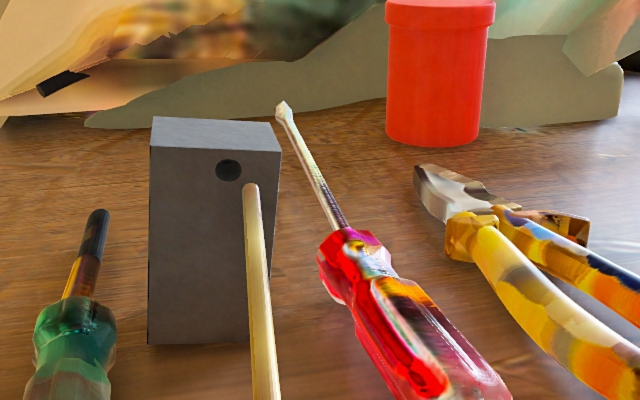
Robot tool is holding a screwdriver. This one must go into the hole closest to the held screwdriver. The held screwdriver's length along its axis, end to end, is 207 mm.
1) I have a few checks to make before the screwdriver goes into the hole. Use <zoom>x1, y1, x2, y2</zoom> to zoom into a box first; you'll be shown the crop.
<zoom>190, 110, 310, 230</zoom>
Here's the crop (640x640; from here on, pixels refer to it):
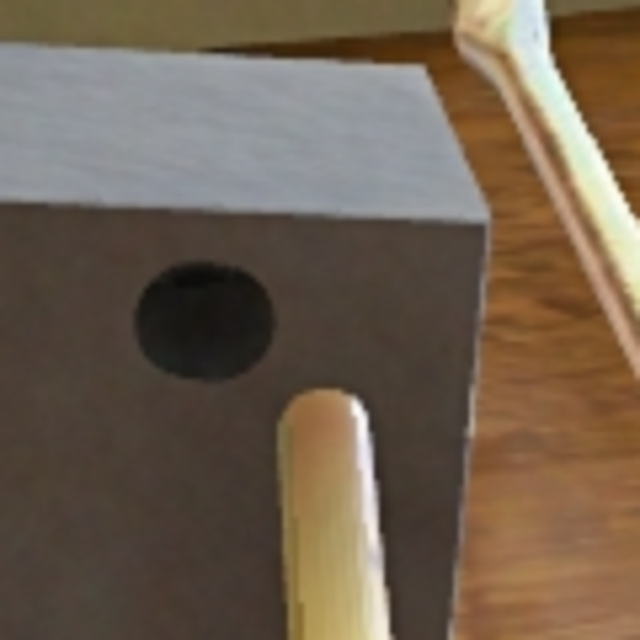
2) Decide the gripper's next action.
Tilt the screwdriver's tail end 7° to the right and 3° nearer to the camera, pivoting on its leading end. Move the screwdriver 0.5 cm to the left and 0.2 cm further from the camera. Then guide it straight in.
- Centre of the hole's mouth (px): (205, 322)
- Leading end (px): (323, 425)
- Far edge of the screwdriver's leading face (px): (333, 465)
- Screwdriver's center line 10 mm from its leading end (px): (320, 518)
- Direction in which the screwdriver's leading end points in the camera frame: [-0.08, -0.45, 0.89]
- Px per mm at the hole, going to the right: 18.0
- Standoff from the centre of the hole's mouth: 2.3 cm
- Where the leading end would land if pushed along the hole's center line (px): (283, 274)
